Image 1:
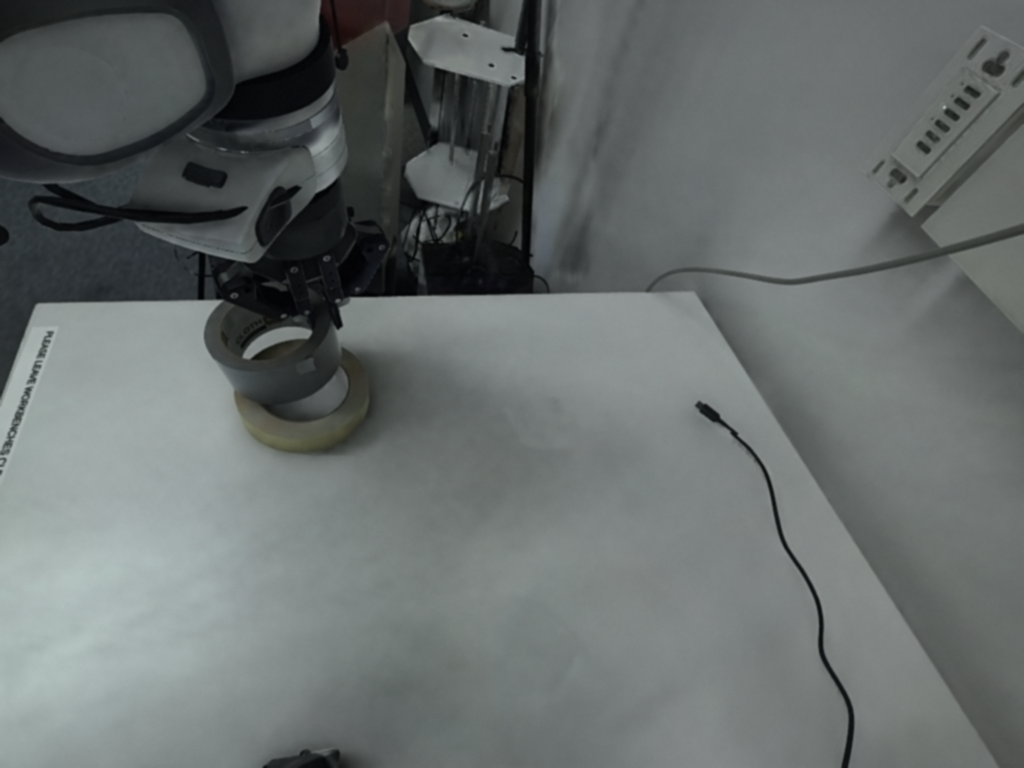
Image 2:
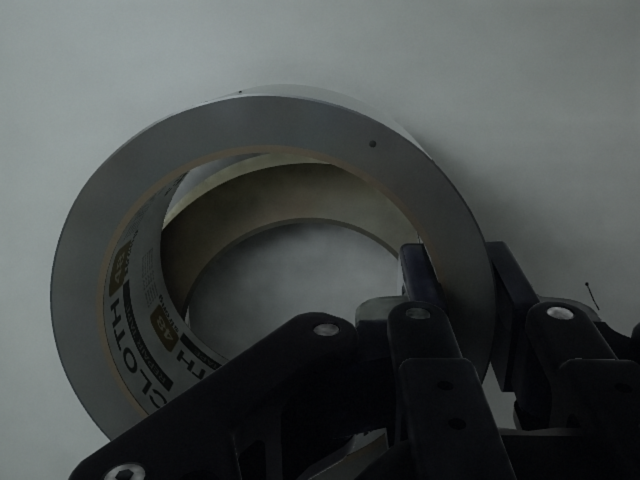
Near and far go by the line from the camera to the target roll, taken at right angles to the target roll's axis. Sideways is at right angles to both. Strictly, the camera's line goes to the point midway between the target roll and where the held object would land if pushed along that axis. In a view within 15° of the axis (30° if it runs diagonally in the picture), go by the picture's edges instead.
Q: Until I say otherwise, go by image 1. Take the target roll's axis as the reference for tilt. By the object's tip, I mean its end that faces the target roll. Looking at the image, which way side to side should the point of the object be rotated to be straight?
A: Left

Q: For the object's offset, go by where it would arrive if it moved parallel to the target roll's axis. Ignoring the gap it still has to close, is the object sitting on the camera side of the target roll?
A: No

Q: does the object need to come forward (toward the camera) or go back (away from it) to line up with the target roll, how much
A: forward, 28.8 mm

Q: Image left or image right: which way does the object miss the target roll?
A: Image left

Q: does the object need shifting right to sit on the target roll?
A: yes

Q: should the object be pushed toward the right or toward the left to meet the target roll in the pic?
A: toward the right
